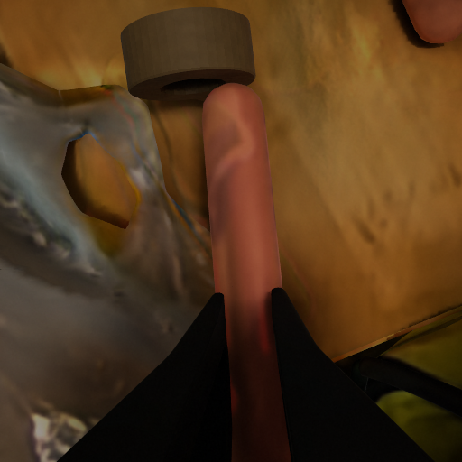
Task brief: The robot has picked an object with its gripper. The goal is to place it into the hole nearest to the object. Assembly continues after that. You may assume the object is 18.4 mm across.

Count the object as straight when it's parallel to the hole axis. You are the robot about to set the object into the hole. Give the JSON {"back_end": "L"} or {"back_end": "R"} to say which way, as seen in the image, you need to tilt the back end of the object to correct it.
{"back_end": "R"}

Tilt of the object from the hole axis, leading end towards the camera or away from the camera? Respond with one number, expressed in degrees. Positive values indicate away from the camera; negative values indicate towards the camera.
+16

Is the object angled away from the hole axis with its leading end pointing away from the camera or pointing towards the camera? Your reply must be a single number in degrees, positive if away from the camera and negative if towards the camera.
+16

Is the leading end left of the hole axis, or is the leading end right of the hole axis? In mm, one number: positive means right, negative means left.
+11.3

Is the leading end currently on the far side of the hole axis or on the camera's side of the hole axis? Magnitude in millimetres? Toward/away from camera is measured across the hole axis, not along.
3.2 mm to the camera's side

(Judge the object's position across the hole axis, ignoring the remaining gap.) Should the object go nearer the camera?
No
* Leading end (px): (230, 85)
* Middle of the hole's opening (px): (192, 86)
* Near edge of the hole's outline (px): (190, 79)
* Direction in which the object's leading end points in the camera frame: [-0.08, -0.98, 0.17]
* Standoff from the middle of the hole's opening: 1.8 mm
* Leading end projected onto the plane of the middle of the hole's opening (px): (229, 79)
